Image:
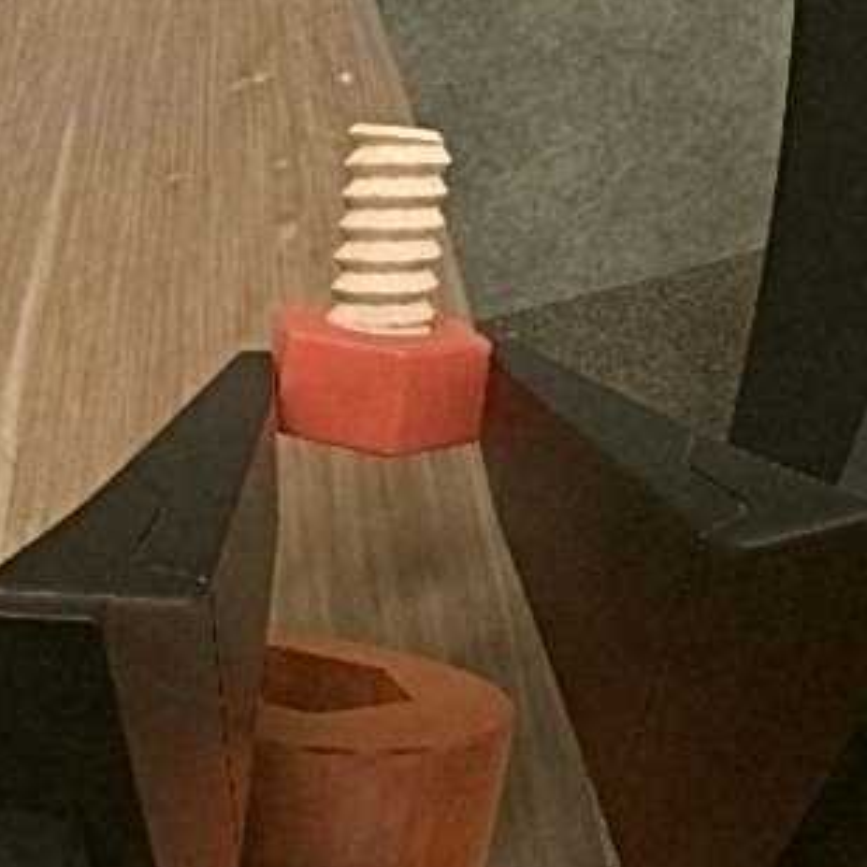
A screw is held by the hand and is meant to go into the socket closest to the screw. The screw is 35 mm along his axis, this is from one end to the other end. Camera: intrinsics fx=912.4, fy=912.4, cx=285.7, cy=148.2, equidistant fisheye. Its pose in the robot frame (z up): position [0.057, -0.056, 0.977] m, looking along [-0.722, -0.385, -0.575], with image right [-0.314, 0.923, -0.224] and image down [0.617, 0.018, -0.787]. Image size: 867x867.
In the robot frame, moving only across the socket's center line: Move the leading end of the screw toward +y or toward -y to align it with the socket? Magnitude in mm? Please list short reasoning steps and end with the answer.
Move to the right ≈ -4.8 mm, along [-0.16, 0.95, -0.26]
Move away from the viewer ≈ 5.6 mm, along [-0.50, -0.30, -0.81]
y: -4.8 × 0.95 + 5.6 × -0.3 = -6.2 mm
Answer: 6.2 mm -y

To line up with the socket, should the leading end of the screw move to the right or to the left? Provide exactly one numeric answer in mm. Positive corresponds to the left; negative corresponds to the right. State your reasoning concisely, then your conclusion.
Leading end at (367, 422), socket at (289, 674)
Gap along the axis ≈ 33.7 mm
Pushed straight in, it lands at (326, 691)
Its miss has a component of 39.3 px to the right
Scale that way ≈ 8.21 px/mm
Offset = 39.3 / 8.21 = 4.8 mm
Answer: +4.8

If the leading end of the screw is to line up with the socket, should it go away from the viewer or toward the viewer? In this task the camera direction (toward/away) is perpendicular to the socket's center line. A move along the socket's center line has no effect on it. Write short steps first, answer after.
Leading end at (367, 422), socket at (289, 674)
Gap along the axis ≈ 33.7 mm
Pushed straight in, it lands at (326, 691)
Its miss has a component of 11.2 px toward the viewer
Scale that way ≈ 1.99 px/mm
Offset = 11.2 / 1.99 = 5.6 mm
Answer: Away

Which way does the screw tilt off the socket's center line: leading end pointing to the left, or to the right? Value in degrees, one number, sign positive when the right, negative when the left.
+1

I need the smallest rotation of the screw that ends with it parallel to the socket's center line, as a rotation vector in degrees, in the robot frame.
[2, -17, 4]

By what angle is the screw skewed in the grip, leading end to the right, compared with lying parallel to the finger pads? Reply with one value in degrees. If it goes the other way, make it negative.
-8

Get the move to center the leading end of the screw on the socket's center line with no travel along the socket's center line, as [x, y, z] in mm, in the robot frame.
[-2.1, -6.3, -3.4]

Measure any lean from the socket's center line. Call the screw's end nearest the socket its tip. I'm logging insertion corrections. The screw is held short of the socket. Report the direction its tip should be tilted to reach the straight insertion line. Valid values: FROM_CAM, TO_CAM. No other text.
TO_CAM

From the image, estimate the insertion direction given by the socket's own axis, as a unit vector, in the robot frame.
[0.85, 0.00, -0.53]

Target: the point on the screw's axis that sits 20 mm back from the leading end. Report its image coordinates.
(387, 258)

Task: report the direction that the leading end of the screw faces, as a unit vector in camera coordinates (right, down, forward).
[-0.10, 0.99, -0.01]

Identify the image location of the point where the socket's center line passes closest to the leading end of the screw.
(329, 419)
